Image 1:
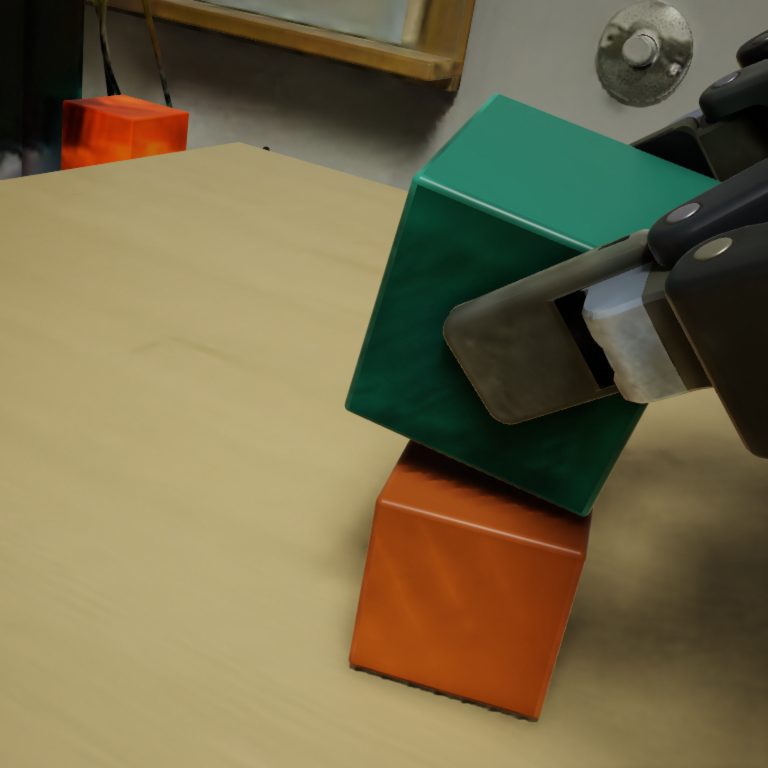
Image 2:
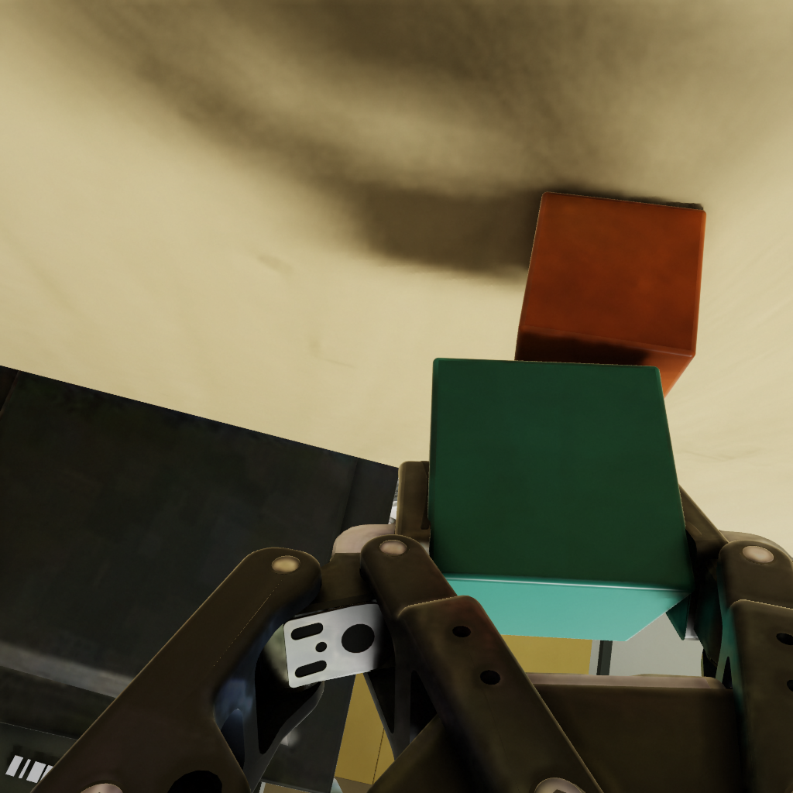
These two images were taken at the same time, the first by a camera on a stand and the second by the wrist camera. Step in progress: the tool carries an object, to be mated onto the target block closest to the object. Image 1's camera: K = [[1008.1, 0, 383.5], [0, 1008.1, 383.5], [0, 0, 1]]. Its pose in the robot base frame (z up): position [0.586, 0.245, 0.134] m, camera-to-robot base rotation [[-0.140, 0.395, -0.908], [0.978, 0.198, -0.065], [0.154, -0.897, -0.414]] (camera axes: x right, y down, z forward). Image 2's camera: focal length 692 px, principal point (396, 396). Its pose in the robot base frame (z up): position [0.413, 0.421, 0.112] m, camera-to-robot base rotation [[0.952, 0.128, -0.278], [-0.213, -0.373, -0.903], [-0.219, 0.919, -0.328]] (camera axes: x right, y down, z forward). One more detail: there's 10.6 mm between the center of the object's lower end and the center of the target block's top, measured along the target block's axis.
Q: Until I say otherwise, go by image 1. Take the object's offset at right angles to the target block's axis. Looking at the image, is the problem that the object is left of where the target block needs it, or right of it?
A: It's left of it.
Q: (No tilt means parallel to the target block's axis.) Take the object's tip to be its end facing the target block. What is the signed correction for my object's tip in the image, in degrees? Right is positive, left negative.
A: 8.6°
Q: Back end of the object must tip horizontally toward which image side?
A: Left
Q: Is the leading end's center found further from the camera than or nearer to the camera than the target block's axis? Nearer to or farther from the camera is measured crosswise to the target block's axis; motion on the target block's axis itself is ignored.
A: further
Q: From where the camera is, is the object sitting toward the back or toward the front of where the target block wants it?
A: back
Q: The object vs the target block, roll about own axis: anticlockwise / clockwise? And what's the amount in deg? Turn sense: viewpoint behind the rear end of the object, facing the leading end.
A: 3.4° clockwise
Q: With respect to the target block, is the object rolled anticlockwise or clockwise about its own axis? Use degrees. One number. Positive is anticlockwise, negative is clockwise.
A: -3.4
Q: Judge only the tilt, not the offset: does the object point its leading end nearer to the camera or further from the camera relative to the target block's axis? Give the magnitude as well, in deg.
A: 10.6° further
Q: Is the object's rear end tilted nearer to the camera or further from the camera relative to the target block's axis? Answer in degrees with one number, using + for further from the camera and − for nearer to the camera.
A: -10.6
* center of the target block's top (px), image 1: (496, 476)
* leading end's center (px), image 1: (495, 396)
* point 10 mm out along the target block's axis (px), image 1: (506, 431)
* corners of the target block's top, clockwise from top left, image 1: (421, 411), (602, 458), (588, 557), (373, 498)
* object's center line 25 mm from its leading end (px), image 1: (538, 296)
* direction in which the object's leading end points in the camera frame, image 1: [-0.26, 0.77, 0.58]
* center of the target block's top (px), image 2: (592, 376)
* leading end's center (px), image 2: (530, 412)
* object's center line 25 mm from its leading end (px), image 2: (534, 505)
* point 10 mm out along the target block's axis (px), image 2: (586, 413)
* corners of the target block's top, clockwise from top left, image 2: (517, 328), (699, 356), (655, 416), (508, 391)
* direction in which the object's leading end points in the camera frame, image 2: [0.06, -0.87, 0.50]
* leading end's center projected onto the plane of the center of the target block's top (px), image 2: (536, 374)
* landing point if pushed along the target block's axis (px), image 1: (485, 442)
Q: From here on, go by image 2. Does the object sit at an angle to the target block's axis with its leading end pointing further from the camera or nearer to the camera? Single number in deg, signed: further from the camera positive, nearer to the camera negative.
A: 8.7
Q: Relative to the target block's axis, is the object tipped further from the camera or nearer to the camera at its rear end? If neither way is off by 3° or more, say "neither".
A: nearer
